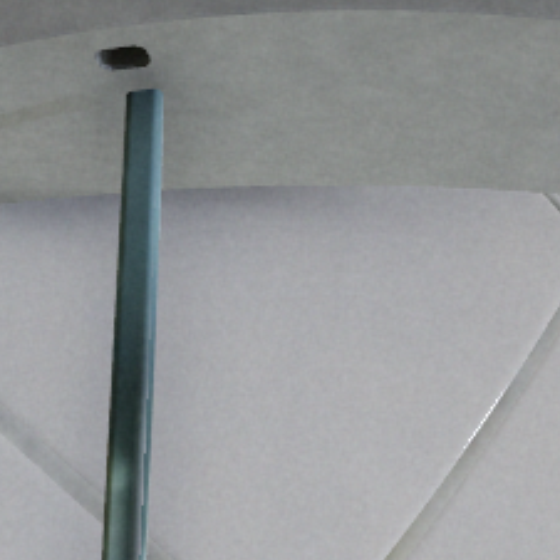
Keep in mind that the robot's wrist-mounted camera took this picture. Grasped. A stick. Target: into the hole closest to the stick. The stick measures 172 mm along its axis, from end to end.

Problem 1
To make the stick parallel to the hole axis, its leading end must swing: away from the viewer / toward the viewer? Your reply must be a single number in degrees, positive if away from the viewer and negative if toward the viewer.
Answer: -3

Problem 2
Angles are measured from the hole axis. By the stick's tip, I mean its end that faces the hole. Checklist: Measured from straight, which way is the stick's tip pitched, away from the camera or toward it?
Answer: The tip is pitched 3° away from the camera.

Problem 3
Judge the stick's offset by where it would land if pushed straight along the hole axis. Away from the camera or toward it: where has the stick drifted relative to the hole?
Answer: Away from it

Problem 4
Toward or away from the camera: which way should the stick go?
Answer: Toward the camera
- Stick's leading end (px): [144, 96]
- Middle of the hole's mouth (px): [122, 58]
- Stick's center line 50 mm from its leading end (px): [125, 525]
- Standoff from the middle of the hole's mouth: 2 mm
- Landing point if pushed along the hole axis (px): [145, 83]
